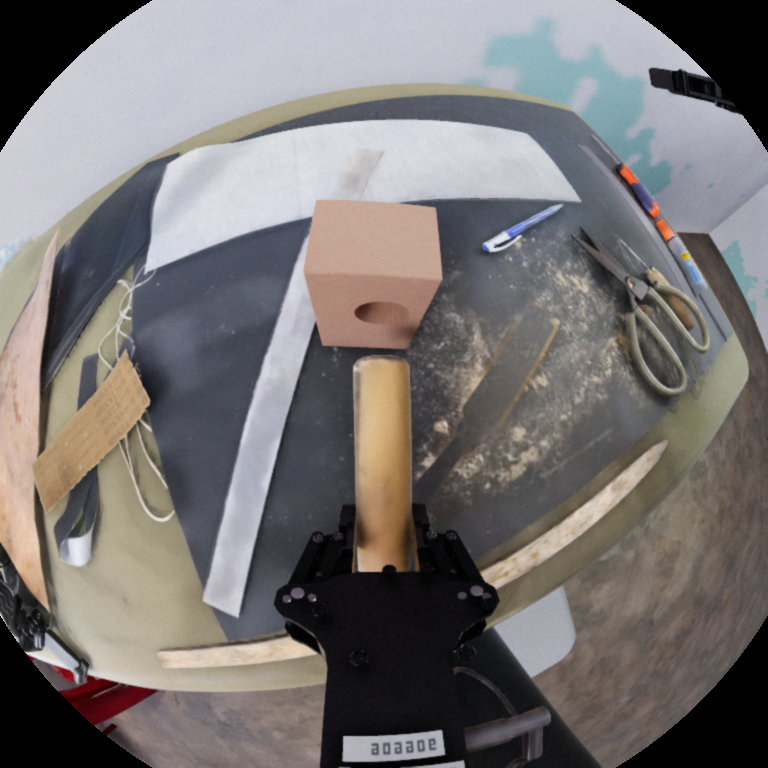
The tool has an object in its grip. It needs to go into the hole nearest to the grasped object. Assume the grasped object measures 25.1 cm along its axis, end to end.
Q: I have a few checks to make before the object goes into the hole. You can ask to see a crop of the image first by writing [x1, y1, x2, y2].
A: [120, 170, 530, 580]
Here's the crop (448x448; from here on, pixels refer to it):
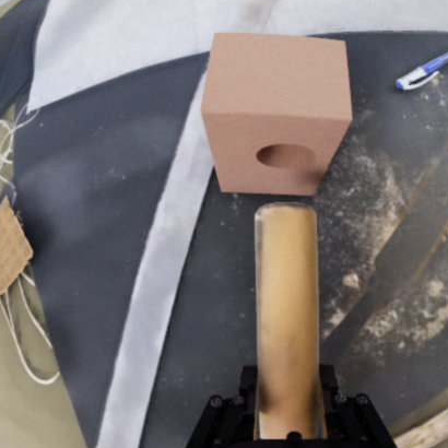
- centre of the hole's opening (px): (286, 157)
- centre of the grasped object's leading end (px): (285, 207)
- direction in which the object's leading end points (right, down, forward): [-0.01, -0.99, 0.14]
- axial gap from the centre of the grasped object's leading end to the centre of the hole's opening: 28.7 mm
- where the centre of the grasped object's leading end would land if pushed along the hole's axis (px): (286, 157)
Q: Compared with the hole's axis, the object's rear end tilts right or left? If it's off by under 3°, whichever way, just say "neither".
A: neither
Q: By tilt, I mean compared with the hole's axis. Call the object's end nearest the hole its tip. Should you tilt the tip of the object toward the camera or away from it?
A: away
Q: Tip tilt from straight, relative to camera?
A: 4° toward the camera.
